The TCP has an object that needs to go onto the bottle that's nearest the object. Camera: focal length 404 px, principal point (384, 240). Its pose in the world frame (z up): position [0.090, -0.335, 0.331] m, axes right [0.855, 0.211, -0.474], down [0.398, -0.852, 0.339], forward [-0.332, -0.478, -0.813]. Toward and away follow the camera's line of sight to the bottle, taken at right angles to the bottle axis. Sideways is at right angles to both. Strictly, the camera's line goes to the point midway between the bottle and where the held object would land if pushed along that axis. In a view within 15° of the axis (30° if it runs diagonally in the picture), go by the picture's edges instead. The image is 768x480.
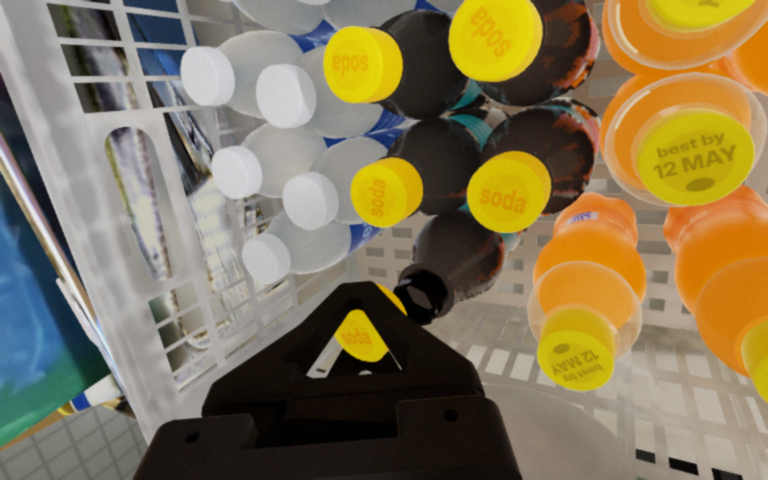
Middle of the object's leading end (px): (380, 309)
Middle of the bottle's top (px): (412, 305)
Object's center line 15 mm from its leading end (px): (360, 330)
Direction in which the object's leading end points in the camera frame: [0.55, -0.44, 0.71]
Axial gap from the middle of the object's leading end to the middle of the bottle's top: 14.1 mm
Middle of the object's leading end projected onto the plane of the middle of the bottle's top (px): (395, 295)

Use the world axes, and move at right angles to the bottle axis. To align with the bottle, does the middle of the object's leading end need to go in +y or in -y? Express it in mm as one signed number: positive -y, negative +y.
0.7

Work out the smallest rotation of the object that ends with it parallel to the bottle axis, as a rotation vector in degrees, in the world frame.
[-9, 4, 0]

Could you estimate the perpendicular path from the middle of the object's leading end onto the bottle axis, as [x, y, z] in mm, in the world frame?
[9.4, -0.7, 0.0]

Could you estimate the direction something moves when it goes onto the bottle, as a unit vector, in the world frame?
[0.00, 0.00, -1.00]

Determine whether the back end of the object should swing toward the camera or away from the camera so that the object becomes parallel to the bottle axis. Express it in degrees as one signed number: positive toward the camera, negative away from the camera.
10

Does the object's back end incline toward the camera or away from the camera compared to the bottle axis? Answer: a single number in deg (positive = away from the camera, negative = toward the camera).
10

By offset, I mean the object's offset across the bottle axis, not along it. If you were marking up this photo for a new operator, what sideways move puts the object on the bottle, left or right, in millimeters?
Right, 9.0 mm

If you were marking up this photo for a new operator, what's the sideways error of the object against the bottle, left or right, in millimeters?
Left, 9.0 mm

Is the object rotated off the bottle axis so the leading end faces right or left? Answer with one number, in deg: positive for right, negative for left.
0
